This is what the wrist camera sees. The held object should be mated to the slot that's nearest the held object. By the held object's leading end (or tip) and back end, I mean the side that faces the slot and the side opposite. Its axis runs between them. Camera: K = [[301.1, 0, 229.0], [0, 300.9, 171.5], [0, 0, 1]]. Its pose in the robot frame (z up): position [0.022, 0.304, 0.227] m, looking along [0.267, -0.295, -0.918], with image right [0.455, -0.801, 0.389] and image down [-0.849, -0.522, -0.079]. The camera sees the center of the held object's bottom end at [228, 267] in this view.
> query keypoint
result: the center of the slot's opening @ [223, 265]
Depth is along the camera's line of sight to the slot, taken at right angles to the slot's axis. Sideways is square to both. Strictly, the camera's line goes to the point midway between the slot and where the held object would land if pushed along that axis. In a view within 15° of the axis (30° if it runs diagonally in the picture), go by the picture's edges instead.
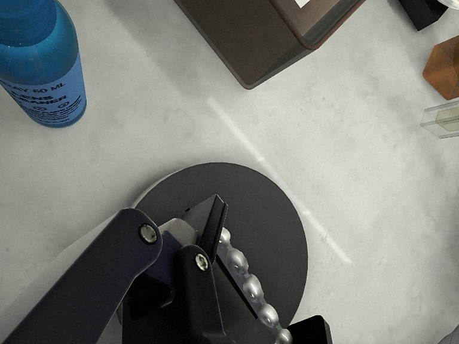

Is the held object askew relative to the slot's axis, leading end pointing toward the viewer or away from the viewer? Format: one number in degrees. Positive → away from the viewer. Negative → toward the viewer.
1
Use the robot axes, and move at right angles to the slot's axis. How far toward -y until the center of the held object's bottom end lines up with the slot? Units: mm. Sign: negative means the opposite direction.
0.3
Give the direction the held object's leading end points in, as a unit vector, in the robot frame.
[0.07, -0.02, -1.00]
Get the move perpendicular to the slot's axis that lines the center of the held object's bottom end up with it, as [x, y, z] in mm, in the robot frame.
[-0.4, -0.3, 0.0]
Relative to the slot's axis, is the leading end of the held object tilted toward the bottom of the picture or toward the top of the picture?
Up
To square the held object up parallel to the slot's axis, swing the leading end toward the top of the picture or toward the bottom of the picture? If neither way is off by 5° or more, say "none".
none
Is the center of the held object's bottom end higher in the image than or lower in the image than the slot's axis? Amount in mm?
0.4 mm higher
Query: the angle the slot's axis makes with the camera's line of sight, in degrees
25
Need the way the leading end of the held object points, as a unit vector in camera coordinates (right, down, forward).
[-0.34, 0.03, 0.94]
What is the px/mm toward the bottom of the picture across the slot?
1.8
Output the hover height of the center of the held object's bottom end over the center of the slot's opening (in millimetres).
7.9
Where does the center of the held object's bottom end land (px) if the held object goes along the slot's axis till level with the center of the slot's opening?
[223, 264]
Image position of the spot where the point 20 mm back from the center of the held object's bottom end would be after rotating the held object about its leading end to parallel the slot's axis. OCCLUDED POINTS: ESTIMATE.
[244, 276]
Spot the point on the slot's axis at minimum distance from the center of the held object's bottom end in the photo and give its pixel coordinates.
[228, 268]
